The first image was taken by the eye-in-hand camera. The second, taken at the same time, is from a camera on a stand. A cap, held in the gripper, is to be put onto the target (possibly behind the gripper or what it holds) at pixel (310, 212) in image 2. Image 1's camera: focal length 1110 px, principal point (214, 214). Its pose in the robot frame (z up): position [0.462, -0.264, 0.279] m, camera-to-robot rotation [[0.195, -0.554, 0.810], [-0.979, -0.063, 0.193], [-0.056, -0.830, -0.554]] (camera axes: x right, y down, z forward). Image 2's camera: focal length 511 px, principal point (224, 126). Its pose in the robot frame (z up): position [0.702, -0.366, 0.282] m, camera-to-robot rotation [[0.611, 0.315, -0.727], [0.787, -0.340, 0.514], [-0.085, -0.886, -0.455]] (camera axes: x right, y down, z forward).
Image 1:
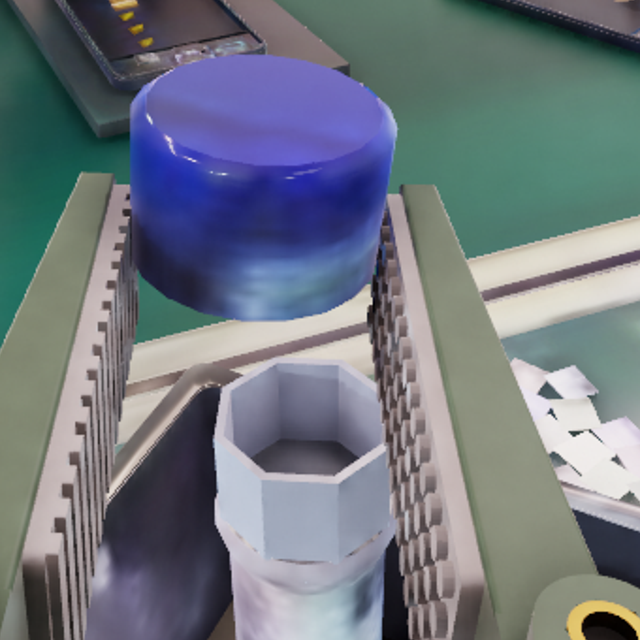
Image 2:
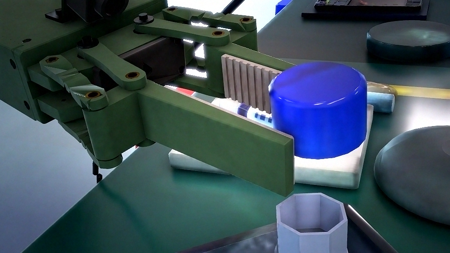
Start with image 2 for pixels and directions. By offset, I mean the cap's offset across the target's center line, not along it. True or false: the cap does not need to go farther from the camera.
True
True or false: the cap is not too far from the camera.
False
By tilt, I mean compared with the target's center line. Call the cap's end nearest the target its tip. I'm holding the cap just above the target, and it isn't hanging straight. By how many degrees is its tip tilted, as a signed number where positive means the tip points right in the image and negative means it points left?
3°
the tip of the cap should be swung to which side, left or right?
left
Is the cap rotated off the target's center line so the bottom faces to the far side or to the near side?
far side
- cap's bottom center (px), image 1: (253, 244)
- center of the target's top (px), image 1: (304, 416)
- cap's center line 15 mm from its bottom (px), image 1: (260, 150)
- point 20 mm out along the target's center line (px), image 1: (302, 315)
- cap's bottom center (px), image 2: (319, 132)
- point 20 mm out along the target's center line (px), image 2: (310, 169)
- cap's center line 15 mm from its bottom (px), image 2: (317, 97)
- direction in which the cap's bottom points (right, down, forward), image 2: [0.14, 0.84, 0.53]
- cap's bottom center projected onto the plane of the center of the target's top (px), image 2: (319, 204)
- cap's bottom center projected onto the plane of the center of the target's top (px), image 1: (260, 418)
